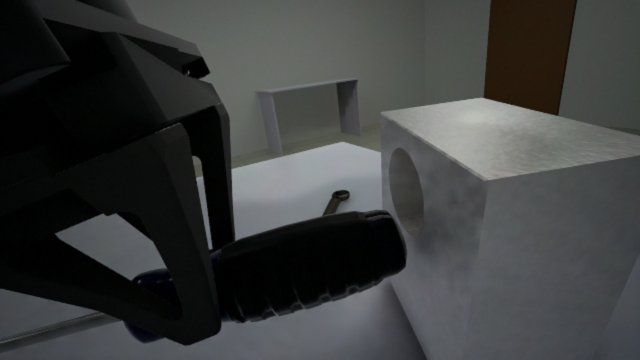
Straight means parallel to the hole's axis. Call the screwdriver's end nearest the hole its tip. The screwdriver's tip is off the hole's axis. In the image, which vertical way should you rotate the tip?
Down
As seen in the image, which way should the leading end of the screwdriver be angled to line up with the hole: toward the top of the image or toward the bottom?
bottom
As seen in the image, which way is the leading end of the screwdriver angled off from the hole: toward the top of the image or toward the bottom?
top
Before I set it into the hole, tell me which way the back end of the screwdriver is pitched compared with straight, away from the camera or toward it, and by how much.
Away from the camera by 4°
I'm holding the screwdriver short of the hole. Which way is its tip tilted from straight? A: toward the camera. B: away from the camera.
A
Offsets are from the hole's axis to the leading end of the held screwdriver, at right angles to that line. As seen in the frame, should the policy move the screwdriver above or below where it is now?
Above
